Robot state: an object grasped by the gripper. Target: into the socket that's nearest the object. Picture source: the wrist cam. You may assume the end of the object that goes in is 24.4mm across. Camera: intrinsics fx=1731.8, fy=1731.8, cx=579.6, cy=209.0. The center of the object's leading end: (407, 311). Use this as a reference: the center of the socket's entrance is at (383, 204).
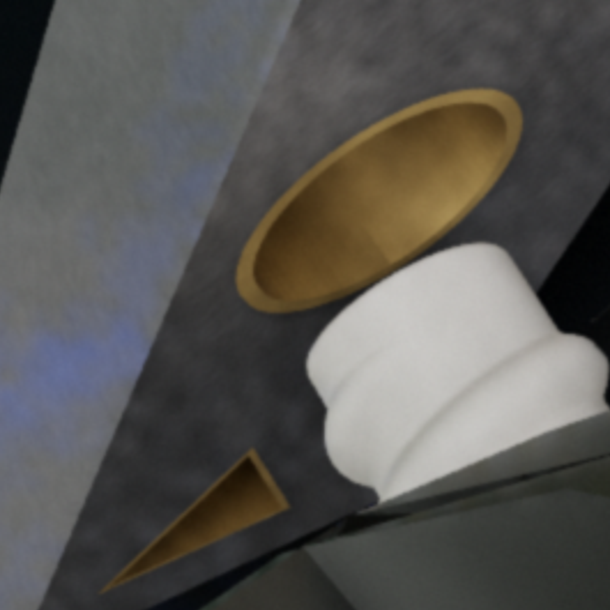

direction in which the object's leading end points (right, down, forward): [-0.53, -0.78, 0.34]

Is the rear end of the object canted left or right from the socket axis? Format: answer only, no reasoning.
left

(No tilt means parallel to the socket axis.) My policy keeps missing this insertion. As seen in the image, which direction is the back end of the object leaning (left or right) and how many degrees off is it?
Left, 3 degrees
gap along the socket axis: 9.4 mm
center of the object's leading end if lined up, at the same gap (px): (442, 286)

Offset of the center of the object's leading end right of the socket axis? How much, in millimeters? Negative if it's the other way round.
-3.7
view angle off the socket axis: 67°
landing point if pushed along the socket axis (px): (349, 230)
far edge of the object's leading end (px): (430, 342)
